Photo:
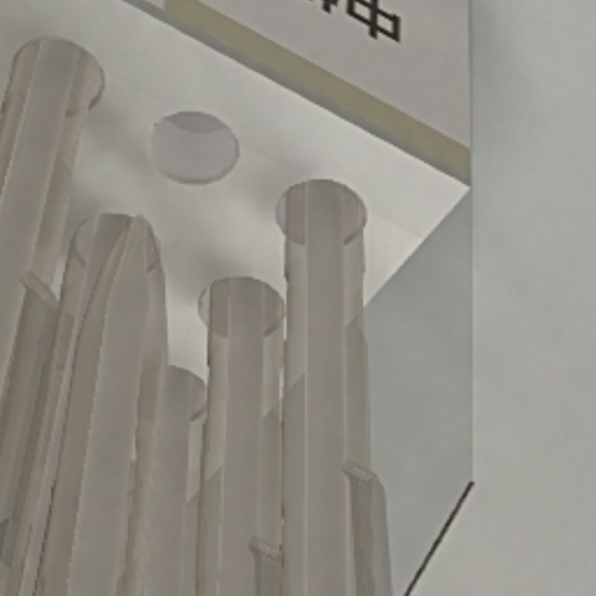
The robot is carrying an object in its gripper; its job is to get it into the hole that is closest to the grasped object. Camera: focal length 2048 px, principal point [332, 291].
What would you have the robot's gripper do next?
Move the object 4.5 mm to the right and 3.3 mm away from the viewer. Then push it straight in.
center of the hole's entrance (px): [192, 148]
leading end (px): [139, 215]
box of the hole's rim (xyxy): [149, 114, 234, 181]
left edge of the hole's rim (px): [149, 141]
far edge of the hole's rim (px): [186, 181]
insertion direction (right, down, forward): [0.04, -0.67, 0.74]
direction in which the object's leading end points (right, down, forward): [0.01, -0.67, 0.75]
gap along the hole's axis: 16.6 mm
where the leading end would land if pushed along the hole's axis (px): [156, 119]
